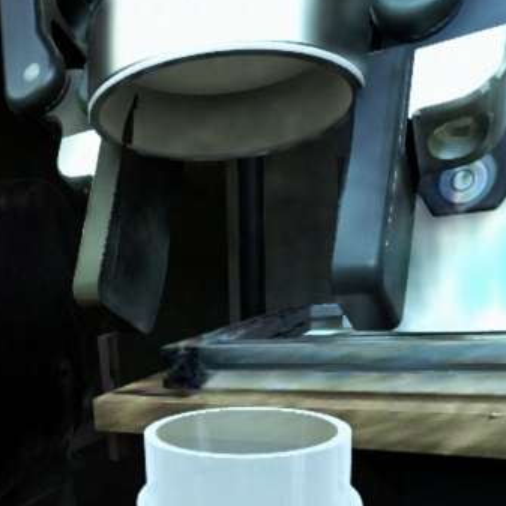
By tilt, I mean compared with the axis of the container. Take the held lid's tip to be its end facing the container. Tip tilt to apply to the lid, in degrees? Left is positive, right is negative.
-2.8°

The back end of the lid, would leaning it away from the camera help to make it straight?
No

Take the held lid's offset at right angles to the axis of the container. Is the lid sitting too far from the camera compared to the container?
No

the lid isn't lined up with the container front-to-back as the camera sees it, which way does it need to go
back, away from the camera

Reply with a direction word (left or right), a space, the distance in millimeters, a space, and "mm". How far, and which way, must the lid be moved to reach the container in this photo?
right 2.8 mm

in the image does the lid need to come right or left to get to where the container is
right

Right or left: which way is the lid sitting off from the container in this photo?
left
